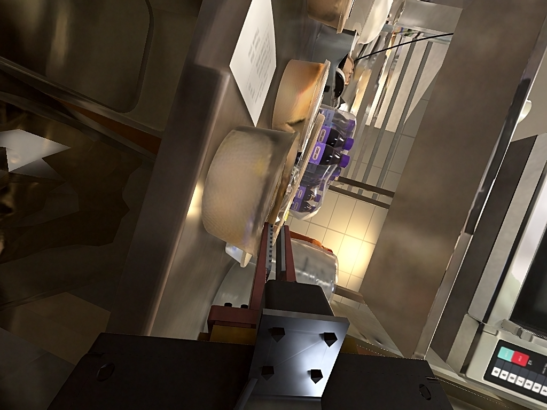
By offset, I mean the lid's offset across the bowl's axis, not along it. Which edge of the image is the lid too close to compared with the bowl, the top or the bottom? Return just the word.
top
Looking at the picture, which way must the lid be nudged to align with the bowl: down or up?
Down
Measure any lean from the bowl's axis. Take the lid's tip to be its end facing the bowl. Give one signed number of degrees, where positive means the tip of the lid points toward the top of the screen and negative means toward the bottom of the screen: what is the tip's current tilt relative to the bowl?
3
